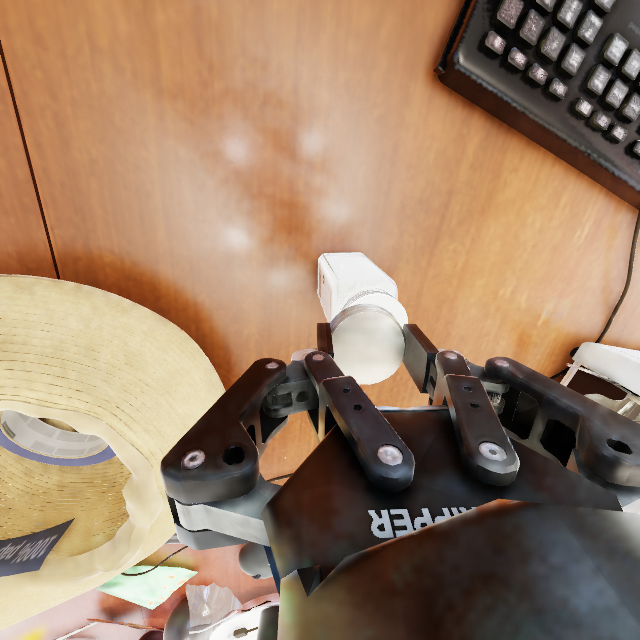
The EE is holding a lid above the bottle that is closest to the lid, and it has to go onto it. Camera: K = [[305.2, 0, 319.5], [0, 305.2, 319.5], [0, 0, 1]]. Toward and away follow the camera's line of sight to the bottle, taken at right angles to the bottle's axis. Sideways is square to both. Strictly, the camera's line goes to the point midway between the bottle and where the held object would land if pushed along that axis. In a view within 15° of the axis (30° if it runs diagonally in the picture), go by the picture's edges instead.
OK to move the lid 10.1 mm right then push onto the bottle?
No. Tilt the lid's back end 12.0 degrees to the far side, pivoting on its leading end. Then make that move, and guide it straight on.
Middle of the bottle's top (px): (375, 328)
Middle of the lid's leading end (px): (363, 341)
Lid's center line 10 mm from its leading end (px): (366, 347)
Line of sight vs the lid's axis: 21.1 degrees
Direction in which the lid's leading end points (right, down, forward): [-0.04, -0.25, 0.97]
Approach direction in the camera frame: [-0.13, -0.42, 0.90]
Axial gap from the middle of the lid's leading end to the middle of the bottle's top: 5.5 mm
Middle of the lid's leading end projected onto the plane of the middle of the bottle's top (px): (360, 337)
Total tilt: 12.1 degrees
